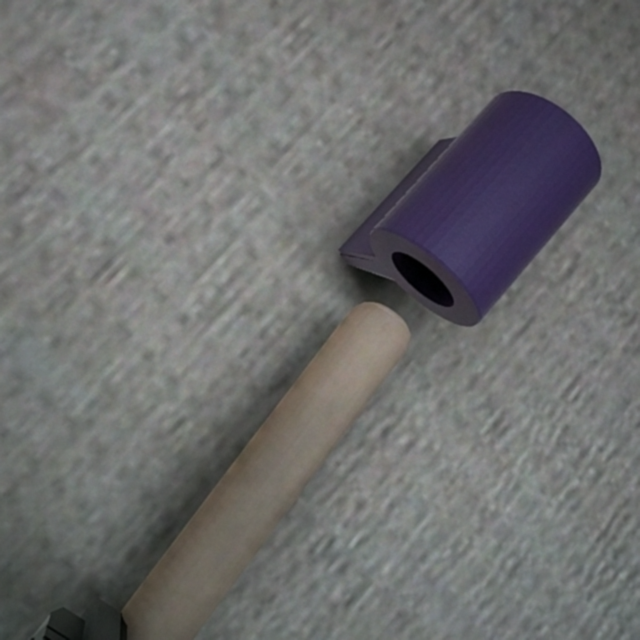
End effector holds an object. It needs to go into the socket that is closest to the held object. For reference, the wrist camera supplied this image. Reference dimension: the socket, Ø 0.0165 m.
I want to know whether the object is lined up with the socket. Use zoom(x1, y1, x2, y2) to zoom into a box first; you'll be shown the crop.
zoom(220, 190, 530, 500)
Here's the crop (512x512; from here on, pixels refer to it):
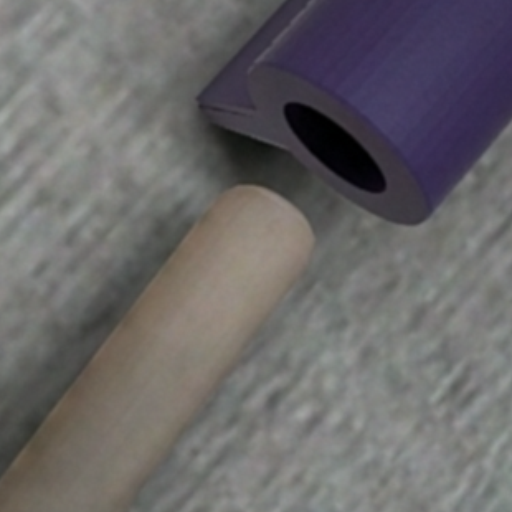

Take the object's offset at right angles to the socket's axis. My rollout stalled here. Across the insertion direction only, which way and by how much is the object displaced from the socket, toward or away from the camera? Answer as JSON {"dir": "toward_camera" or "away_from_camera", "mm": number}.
{"dir": "away_from_camera", "mm": 9.0}

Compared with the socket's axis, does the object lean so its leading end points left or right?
Left

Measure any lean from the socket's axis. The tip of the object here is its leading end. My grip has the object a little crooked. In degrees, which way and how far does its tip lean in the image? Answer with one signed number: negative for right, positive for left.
5.2°

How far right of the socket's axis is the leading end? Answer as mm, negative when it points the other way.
-0.1

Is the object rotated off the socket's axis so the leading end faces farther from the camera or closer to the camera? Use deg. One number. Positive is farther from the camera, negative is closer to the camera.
-0.4
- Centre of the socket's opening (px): (333, 148)
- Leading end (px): (281, 205)
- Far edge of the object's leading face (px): (274, 213)
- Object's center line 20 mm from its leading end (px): (193, 327)
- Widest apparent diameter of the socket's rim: 132 px
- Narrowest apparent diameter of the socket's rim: 41 px
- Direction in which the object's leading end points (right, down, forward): [0.59, -0.79, 0.17]

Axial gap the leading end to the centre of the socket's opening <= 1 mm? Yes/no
No
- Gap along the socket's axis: 7.7 mm
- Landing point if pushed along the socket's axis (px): (319, 163)
